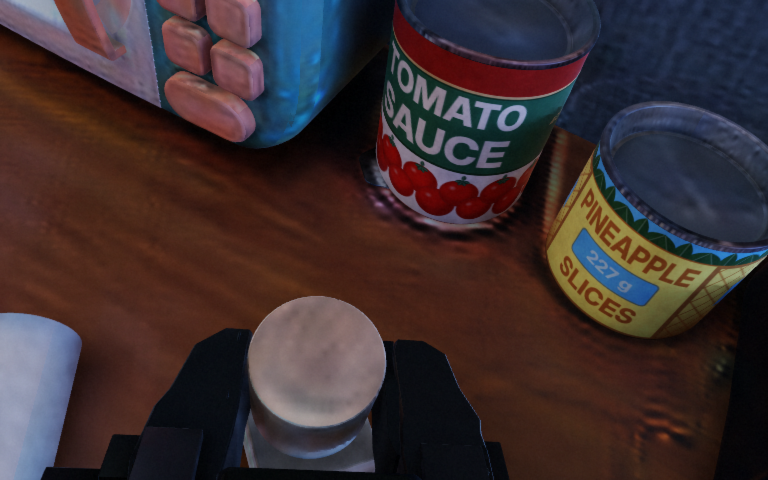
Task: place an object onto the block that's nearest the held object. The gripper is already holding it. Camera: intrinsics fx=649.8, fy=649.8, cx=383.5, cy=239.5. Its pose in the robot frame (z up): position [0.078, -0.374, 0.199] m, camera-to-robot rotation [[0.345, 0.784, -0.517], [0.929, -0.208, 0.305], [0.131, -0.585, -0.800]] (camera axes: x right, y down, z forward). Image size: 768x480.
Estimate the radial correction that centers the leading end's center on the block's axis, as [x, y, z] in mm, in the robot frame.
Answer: [1.9, -0.7, 0.0]
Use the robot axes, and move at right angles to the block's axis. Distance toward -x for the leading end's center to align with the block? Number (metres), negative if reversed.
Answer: -0.0019
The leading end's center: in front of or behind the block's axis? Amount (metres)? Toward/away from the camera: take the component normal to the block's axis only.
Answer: 0.0020 m behind
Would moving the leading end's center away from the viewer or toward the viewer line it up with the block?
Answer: Toward
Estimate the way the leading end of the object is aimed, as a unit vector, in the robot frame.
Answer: [-0.10, 0.02, -1.00]
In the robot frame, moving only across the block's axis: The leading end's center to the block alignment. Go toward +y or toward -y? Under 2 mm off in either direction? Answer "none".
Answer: none
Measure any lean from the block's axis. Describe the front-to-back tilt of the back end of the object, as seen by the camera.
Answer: Leaning toward the camera
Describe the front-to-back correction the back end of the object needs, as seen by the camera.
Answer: Leaning away from the camera
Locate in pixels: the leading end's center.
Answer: [310, 398]
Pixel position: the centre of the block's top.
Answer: [308, 421]
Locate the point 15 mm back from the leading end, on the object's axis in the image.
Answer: [314, 379]
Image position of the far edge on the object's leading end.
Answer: [316, 343]
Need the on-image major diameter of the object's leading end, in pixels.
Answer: 119
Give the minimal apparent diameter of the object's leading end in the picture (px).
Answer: 116
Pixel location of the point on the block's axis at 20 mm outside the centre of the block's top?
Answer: [311, 391]
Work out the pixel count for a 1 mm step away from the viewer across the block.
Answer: 3.7
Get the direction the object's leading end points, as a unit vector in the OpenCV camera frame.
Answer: [-0.15, 0.50, 0.85]
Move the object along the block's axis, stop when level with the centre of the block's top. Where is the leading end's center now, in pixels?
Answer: [309, 414]
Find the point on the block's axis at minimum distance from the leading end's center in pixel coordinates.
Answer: [310, 406]
